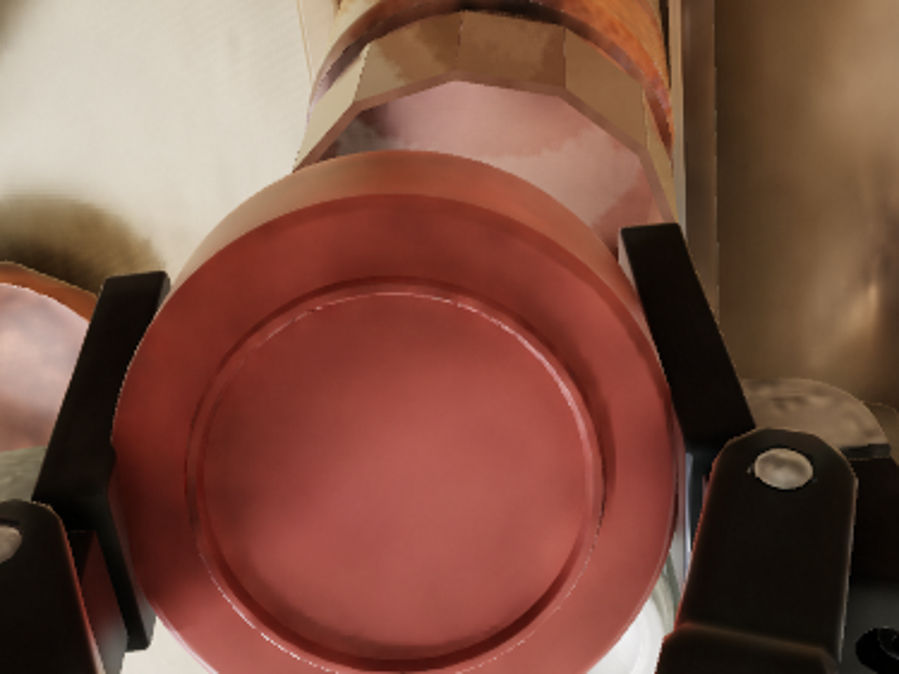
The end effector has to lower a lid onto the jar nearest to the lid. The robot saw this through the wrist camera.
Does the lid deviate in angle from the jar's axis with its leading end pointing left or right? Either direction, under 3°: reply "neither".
neither
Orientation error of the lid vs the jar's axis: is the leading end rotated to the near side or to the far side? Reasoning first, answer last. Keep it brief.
If it were straight, the lid would be seen about 42° from end-on
It's seen about 21° from end-on
Its tail end leans 42 - 21 = 21° to the near side, so its leading end points to the far side
Final answer: Far side
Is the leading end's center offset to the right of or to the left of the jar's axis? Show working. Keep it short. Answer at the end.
Leading end at [402, 403], jar at [478, 245]
Gap along the axis ≈ 26.6 mm
Pushed straight on, it lands at [425, 260]
Its miss has a component of 50.5 px left
Scale that way ≈ 7.93 px/mm
Offset = 50.5 / 7.93 = 6.4 mm
Final answer: Left
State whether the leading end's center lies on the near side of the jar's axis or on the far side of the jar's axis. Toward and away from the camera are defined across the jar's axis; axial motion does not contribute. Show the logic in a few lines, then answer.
Leading end at [402, 403], jar at [478, 245]
Gap along the axis ≈ 26.6 mm
Pushed straight on, it lands at [425, 260]
Its miss has a component of 21.2 px to the far side
Scale that way ≈ 6.47 px/mm
Offset = 21.2 / 6.47 = 3.3 mm
Final answer: Far side
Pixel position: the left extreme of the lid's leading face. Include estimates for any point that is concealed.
[146, 372]
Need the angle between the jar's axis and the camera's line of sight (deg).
35°
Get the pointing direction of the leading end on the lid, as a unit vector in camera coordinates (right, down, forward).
[0.01, -0.14, 0.99]
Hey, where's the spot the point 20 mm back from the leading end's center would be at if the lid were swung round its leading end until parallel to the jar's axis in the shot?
[380, 546]
